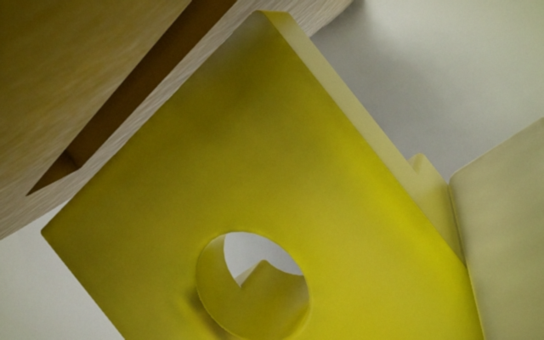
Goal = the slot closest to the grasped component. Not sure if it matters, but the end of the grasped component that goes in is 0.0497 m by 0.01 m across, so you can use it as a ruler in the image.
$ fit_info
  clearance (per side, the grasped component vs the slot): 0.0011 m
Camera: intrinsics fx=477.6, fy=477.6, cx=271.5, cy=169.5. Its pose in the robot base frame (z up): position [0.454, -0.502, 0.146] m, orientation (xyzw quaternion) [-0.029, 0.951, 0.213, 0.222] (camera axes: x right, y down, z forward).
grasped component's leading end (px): [149, 131]
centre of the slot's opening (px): [124, 103]
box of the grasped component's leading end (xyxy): [37, 5, 286, 233]
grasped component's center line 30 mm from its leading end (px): [282, 298]
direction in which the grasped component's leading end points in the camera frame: [-0.62, -0.78, 0.00]
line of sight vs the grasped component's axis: 78 degrees
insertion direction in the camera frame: [-0.60, -0.80, -0.06]
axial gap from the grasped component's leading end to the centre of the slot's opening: 5.8 mm
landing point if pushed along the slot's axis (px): [123, 98]
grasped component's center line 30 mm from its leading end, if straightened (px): [277, 297]

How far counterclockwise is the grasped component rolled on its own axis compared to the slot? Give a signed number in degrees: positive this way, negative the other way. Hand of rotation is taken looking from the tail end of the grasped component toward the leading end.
-9

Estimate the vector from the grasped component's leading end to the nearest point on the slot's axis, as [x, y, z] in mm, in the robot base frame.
[1.6, 1.3, -1.6]

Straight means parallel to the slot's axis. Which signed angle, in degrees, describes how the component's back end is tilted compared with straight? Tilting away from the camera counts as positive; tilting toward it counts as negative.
-4°

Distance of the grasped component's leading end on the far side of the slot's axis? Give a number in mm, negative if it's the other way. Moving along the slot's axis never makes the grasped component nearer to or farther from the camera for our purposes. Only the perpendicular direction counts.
-2.6

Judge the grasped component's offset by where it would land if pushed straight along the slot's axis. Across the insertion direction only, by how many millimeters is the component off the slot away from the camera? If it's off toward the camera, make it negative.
-2.6 mm

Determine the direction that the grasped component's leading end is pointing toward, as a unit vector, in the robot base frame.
[0.68, -0.74, -0.03]

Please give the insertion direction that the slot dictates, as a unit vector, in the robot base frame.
[0.64, -0.77, 0.00]

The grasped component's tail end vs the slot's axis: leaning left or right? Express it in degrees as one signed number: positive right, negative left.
1

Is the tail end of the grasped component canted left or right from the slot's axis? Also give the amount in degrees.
right, 1 degree
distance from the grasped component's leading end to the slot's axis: 2.6 mm
